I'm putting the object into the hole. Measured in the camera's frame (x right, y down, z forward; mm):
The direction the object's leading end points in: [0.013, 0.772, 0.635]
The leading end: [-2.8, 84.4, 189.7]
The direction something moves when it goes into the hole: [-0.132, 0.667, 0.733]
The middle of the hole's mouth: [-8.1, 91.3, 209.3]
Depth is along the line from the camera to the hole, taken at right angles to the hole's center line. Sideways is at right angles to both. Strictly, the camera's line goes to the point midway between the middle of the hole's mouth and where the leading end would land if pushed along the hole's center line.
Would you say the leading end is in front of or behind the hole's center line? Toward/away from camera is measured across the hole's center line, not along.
In front

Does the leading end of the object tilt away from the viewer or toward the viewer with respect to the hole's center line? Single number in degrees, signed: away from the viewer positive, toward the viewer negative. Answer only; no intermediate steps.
-5

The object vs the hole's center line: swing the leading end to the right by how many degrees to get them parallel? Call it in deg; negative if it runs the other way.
-10

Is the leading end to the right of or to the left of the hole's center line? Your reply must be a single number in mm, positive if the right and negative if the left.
5.1
